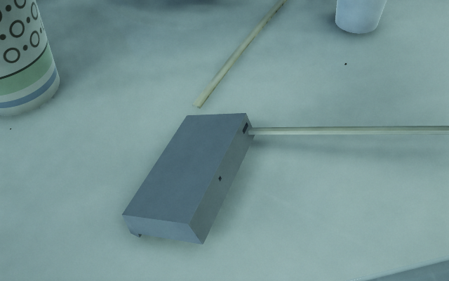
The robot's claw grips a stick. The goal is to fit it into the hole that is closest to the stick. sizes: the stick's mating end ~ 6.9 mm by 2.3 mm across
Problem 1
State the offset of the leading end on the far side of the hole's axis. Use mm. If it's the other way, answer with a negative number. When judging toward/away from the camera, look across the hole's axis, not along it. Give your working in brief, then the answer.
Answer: Leading end at [250, 131], hole at [245, 128]
Gap along the axis ≈ 1.8 mm
Pushed straight in, it lands at [248, 131]
Its miss has a component of 2.6 px away from the camera
Scale that way ≈ 0.78 px/mm
Offset = 2.6 / 0.78 = 3.3 mm
Answer: +3.3
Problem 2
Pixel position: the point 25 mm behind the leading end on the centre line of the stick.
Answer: [289, 131]
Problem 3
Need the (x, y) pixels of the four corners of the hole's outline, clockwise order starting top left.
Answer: [246, 121], [248, 125], [244, 134], [242, 130]
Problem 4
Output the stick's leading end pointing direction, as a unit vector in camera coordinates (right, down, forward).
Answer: [-0.85, -0.01, 0.53]
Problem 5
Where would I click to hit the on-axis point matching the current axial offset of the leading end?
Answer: [247, 128]
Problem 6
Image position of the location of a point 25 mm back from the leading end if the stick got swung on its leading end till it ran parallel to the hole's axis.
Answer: [289, 130]
